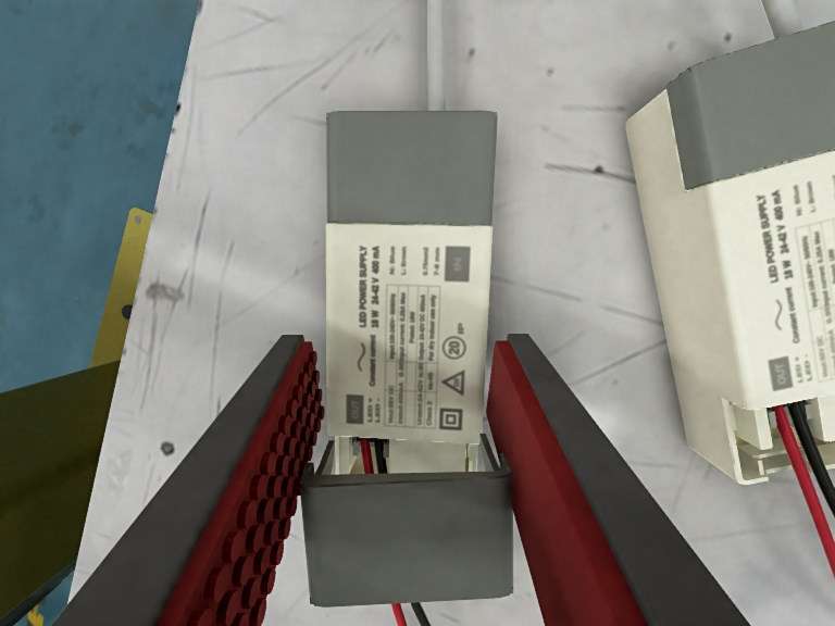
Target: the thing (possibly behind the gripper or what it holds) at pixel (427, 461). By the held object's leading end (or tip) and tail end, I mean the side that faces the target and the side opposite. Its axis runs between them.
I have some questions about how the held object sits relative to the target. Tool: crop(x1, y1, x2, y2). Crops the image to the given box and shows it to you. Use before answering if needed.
crop(290, 376, 540, 626)
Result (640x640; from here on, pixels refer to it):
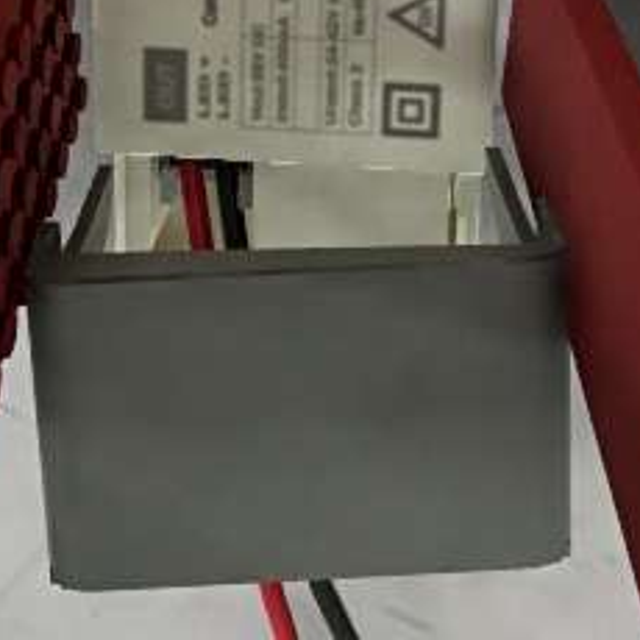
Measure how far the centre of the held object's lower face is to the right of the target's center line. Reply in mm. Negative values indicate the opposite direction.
-3.8
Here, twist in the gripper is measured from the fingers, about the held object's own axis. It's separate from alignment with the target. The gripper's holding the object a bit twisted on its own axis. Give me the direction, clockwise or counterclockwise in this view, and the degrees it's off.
Counterclockwise, 2°
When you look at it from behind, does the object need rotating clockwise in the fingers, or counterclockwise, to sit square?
clockwise
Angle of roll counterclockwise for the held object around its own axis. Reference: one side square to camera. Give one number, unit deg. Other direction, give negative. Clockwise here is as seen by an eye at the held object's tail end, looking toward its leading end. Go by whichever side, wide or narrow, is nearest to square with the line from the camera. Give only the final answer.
3
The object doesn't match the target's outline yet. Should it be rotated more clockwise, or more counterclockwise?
It should be rotated more clockwise.
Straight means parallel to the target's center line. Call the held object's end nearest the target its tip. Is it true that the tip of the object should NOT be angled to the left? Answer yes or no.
yes
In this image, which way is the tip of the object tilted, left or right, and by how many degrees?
Left, 5 degrees
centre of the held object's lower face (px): (304, 269)
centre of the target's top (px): (350, 217)
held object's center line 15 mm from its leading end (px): (304, 391)
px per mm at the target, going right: 9.9
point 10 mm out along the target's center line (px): (346, 277)
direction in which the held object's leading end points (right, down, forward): [-0.02, -0.13, 0.99]
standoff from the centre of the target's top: 10.1 mm
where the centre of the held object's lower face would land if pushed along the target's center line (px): (314, 210)
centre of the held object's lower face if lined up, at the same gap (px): (346, 277)
